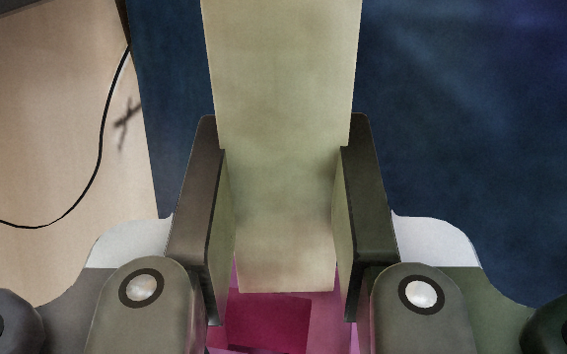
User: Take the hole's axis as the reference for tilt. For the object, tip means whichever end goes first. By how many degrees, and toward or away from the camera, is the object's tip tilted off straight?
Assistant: 3 degrees, toward the camera.
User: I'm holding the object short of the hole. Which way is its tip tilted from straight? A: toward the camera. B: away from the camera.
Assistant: A
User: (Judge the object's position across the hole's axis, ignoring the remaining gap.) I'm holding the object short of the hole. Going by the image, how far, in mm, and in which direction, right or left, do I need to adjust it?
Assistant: 7.4 mm, left
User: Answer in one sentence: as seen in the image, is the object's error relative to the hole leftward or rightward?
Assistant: Its error is rightward.
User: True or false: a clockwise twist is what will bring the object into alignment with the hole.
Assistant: True
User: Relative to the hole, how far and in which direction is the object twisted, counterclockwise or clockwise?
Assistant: It's twisted 10° counterclockwise.
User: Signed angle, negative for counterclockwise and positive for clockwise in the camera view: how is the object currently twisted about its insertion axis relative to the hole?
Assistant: -10°
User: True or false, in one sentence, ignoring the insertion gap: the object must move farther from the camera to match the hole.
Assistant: False, it must not move farther from the camera.
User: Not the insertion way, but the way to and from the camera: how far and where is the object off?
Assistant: 14.5 mm too far from the camera
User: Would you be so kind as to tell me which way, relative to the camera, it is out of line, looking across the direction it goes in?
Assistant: Away from the camera
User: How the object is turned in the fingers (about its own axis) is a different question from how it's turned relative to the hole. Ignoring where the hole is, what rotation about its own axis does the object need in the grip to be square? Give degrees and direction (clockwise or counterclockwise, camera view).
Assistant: 2° clockwise
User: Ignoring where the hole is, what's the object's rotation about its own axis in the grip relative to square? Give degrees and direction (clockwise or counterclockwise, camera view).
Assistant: 2° counterclockwise
